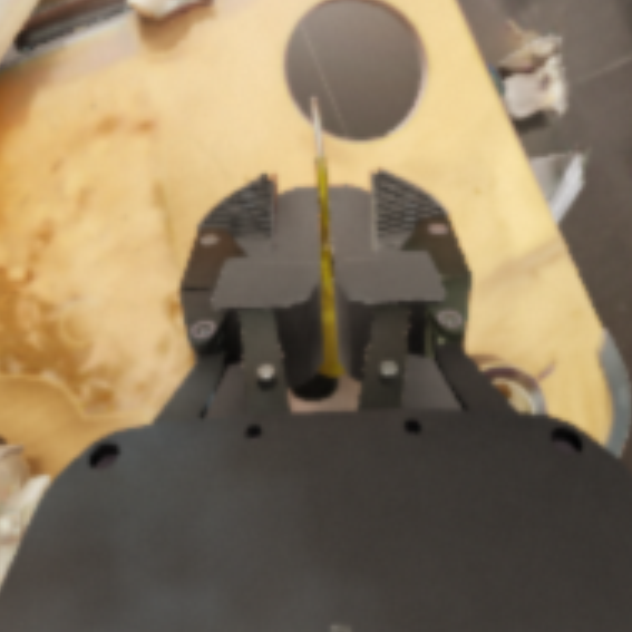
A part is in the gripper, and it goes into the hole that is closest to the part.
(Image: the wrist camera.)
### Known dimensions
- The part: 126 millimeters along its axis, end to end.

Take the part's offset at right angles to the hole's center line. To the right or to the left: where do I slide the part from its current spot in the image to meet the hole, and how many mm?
To the left, 9.6 mm
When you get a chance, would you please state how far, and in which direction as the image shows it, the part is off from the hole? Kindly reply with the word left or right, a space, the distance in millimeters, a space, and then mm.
right 9.6 mm
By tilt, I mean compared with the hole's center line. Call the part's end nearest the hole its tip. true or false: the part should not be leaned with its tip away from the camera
true
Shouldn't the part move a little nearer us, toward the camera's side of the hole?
Yes
